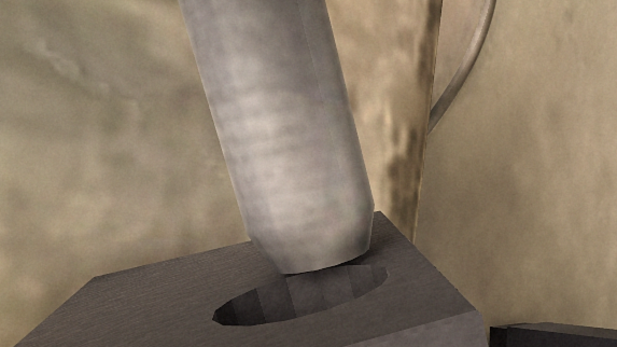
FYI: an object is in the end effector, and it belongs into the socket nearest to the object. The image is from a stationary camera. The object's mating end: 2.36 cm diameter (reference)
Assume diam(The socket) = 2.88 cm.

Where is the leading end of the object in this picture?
[322, 258]
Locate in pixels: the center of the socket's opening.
[303, 292]
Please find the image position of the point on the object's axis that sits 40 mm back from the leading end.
[265, 43]
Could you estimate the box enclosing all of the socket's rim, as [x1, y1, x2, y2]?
[213, 264, 390, 325]
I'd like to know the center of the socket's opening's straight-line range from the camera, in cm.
12.4 cm
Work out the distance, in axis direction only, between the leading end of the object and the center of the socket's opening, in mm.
1 mm
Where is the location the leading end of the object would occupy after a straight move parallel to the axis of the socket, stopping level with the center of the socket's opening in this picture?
[324, 264]
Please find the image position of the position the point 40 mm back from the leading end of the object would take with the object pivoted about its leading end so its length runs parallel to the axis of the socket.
[266, 43]
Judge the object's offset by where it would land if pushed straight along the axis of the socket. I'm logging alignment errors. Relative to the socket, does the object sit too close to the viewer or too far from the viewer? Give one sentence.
It sits too far from the viewer.
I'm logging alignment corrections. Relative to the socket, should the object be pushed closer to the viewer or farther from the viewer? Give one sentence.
It should be pushed closer to the viewer.
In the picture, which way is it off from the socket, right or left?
right
